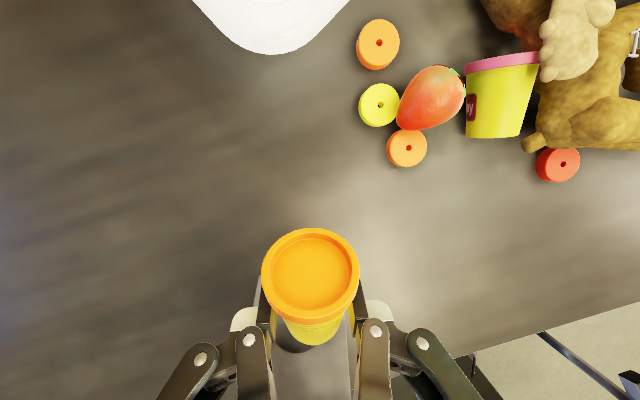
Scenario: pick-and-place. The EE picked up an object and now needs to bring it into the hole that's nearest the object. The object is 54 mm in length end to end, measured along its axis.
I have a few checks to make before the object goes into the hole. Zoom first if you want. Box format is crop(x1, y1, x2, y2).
crop(260, 210, 450, 400)
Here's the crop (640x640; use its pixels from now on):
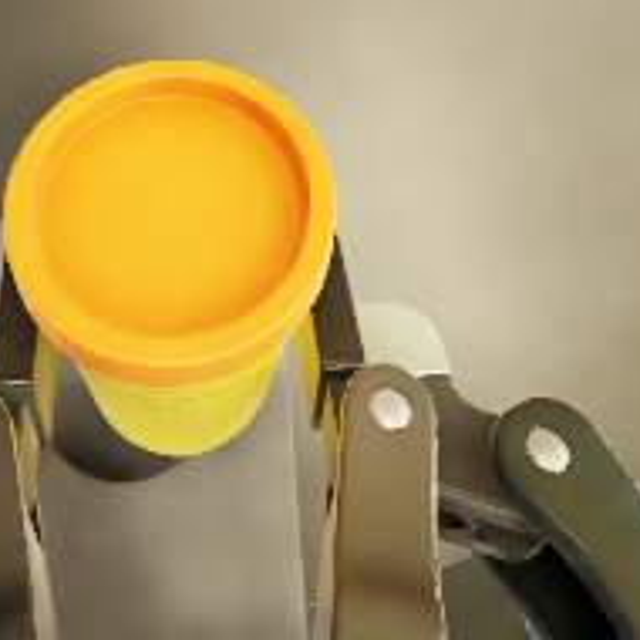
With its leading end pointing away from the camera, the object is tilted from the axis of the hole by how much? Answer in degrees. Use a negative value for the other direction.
-5
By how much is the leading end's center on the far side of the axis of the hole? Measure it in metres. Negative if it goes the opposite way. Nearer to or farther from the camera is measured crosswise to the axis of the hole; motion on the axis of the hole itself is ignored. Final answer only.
-0.0046
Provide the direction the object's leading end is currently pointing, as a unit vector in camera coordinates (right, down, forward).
[0.01, 0.76, 0.65]
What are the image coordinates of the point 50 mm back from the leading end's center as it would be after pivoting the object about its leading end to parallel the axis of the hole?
(175, 227)
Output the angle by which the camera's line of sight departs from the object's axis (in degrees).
23 deg
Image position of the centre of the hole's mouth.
(128, 362)
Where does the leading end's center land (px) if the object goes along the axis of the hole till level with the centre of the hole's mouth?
(181, 376)
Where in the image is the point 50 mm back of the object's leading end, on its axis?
(170, 201)
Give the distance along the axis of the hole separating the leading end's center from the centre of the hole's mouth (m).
0.0188 m
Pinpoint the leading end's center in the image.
(180, 345)
